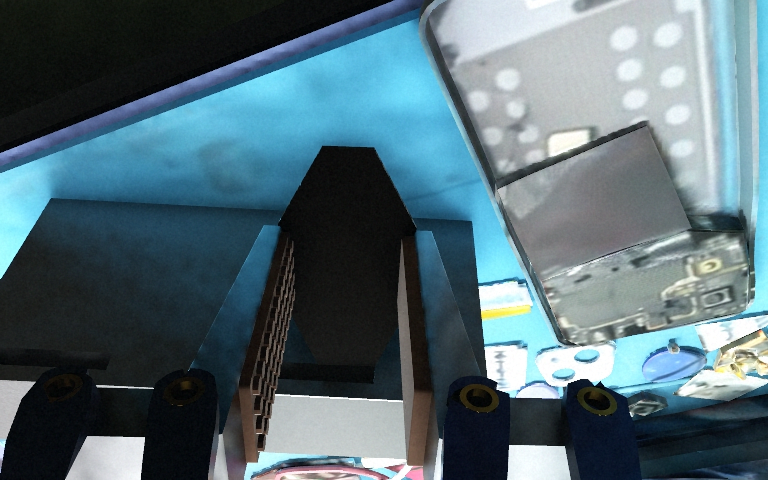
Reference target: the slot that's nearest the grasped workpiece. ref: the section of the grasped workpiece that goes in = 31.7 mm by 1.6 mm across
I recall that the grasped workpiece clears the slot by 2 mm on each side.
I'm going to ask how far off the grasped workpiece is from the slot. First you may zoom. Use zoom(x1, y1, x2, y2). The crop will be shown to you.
zoom(180, 60, 570, 450)
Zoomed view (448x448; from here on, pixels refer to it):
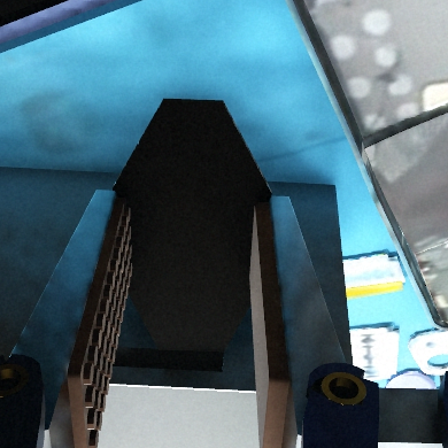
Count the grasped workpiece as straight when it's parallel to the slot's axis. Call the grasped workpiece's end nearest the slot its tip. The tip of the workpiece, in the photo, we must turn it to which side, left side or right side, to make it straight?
right
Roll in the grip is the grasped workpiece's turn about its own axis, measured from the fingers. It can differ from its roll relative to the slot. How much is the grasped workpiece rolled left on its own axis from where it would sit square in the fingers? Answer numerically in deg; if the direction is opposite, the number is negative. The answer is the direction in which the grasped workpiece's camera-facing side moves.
1
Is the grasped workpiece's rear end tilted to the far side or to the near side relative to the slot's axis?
far side
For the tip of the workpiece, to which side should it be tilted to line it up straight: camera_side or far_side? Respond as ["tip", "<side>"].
["tip", "far_side"]
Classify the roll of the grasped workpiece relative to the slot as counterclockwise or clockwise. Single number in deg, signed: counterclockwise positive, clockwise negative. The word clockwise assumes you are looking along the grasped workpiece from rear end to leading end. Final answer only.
1
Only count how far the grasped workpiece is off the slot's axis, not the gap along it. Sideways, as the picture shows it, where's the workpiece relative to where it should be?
Too far right
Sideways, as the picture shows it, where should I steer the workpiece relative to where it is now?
Further left
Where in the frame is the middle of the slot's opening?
(151, 358)
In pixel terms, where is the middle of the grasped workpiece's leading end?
(191, 348)
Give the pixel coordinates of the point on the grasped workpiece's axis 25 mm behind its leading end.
(191, 263)
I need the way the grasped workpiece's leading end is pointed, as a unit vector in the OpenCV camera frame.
[-0.04, 0.88, 0.48]
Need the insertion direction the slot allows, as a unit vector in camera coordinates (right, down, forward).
[-0.04, 0.68, 0.73]
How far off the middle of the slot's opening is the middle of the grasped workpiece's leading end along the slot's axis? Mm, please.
4.2 mm
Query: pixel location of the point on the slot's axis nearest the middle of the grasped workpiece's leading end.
(151, 349)
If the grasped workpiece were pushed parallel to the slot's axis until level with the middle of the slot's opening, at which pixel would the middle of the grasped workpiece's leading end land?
(191, 357)
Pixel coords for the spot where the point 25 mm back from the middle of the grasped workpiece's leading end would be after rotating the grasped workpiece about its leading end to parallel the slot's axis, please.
(191, 288)
